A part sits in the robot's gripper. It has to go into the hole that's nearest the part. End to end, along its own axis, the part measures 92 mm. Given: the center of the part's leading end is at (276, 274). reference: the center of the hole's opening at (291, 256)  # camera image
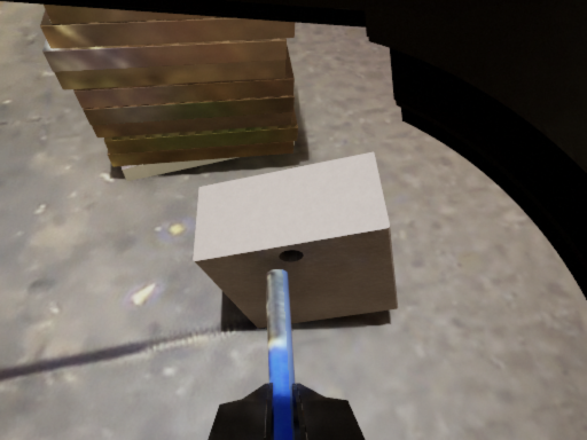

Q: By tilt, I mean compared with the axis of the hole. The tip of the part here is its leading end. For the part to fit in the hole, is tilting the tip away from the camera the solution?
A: No

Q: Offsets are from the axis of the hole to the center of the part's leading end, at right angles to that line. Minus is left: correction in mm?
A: 5.7 mm

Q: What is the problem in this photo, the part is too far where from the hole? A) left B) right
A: A

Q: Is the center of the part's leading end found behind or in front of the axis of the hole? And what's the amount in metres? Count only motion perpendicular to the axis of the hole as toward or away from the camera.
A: Behind, 0.0046 m

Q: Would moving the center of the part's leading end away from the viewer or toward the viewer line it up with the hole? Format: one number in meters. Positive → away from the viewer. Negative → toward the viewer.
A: -0.0046
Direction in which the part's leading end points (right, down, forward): [-0.07, -0.80, 0.60]
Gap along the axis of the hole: 0.0052 m
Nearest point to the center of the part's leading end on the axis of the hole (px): (291, 268)
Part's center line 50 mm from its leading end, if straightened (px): (282, 420)
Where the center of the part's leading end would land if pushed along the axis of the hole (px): (276, 262)
